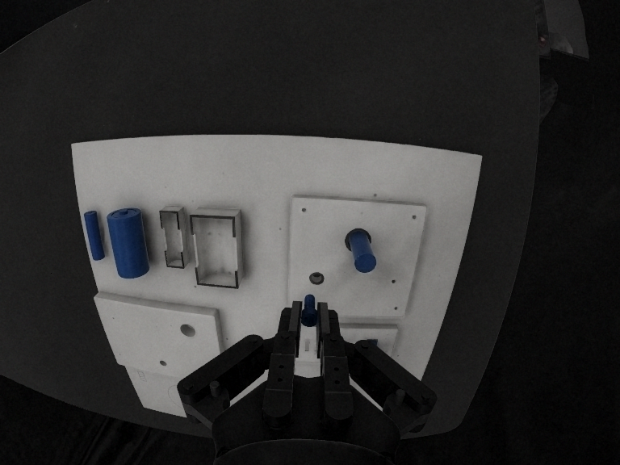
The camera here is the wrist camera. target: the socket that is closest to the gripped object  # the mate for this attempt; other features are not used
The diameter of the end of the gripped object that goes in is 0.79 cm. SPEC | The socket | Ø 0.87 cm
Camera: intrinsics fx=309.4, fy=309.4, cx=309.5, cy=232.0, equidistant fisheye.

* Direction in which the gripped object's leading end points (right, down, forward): [0.01, -0.37, 0.93]
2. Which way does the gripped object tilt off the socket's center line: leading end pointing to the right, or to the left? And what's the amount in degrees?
Left, 1 deg
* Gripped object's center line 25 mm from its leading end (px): [309, 318]
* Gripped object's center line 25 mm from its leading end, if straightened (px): [308, 318]
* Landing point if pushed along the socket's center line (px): [310, 276]
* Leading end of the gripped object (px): [309, 298]
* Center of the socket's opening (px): [316, 278]
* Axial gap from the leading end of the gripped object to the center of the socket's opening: 33.9 mm
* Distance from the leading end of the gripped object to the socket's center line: 5.3 mm
